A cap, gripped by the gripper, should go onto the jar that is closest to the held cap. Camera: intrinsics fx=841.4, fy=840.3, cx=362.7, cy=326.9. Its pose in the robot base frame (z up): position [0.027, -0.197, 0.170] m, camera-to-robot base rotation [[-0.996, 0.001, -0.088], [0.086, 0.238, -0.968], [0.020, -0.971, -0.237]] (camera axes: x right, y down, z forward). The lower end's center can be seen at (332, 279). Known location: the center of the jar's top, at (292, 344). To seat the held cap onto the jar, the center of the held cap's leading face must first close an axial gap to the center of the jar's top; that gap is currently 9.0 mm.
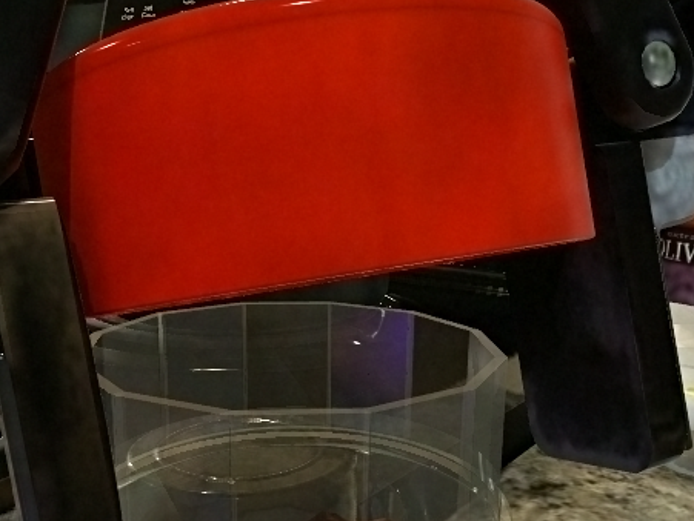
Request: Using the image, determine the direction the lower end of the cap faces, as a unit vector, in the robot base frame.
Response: [-0.16, 0.20, -0.97]
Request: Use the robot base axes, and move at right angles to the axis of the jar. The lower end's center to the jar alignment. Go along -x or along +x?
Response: +x
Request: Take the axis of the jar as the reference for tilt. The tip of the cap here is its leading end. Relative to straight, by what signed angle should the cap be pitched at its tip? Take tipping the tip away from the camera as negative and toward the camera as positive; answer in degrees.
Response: -11°
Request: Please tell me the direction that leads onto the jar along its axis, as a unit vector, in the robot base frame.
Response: [0.00, 0.00, -1.00]
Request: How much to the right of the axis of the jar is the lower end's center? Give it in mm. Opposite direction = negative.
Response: 4.5
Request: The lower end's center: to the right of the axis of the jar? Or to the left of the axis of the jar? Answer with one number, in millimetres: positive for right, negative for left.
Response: 4.5
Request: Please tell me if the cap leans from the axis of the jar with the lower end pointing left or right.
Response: right
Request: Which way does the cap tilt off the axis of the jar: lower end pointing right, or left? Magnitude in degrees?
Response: right, 10°
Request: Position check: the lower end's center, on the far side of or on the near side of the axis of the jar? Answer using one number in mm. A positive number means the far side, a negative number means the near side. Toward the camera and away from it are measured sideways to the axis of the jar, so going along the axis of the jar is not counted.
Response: -6.2
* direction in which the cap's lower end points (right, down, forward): [0.16, 0.99, 0.05]
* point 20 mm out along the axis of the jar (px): (292, 174)
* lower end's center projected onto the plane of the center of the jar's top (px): (331, 359)
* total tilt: 15°
